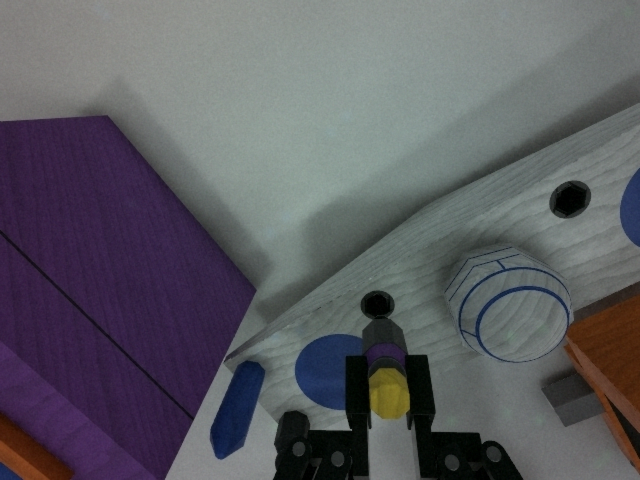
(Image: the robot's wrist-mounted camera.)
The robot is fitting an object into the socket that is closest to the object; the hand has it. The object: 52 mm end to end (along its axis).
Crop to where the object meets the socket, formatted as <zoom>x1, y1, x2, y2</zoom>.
<zoom>340, 270, 460, 390</zoom>
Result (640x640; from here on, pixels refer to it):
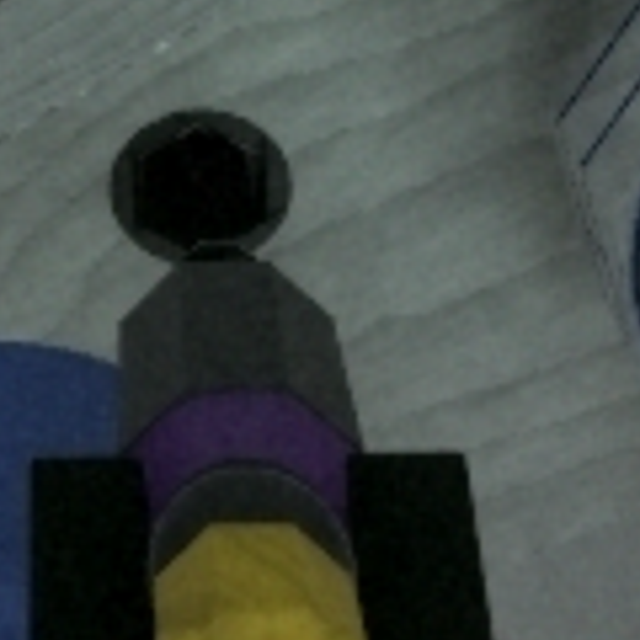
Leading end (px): (218, 277)
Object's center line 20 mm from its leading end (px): (232, 402)
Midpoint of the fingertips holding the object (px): (239, 467)
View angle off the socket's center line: 31 degrees
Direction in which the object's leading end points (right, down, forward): [0.12, -0.18, 0.98]
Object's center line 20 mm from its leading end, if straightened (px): (243, 451)
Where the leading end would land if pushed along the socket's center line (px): (209, 213)

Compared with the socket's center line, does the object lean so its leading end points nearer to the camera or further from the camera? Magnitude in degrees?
10 degrees further

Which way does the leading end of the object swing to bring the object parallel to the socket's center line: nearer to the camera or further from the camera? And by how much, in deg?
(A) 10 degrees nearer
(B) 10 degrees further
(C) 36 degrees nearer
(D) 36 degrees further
A

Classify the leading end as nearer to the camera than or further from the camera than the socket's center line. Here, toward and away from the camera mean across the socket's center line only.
Further
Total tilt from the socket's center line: 10 degrees
